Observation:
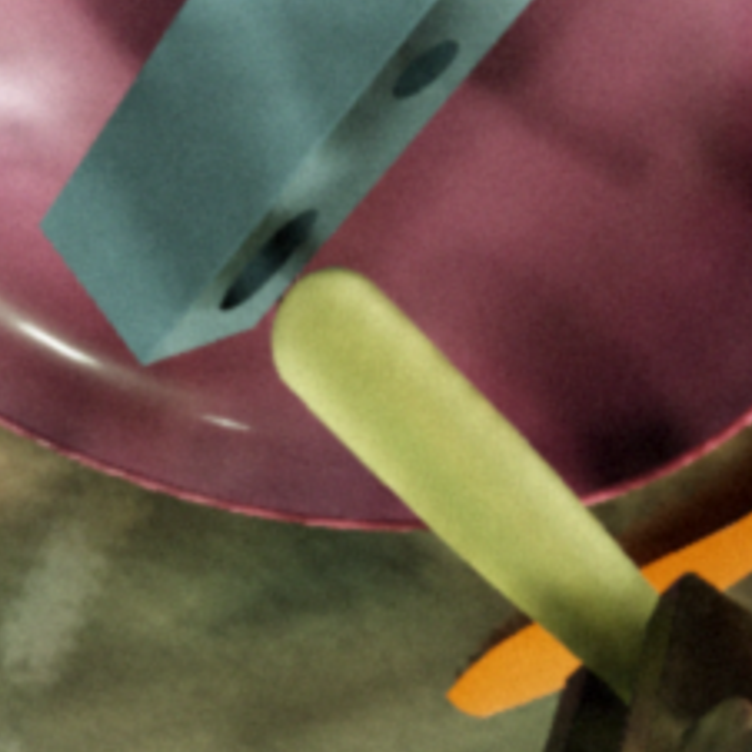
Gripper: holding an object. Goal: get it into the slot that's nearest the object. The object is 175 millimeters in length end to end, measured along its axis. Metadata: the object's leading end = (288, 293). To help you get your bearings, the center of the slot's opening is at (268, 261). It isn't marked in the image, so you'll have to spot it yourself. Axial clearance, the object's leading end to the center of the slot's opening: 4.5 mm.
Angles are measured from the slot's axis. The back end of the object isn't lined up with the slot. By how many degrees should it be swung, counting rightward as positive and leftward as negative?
-6.1°

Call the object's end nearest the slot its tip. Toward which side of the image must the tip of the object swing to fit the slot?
Right

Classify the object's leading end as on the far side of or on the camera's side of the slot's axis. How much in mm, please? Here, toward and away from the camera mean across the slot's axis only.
2.0 mm to the far side
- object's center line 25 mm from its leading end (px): (419, 427)
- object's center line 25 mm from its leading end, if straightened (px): (403, 441)
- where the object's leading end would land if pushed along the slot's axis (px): (268, 267)
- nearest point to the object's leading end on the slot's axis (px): (289, 287)
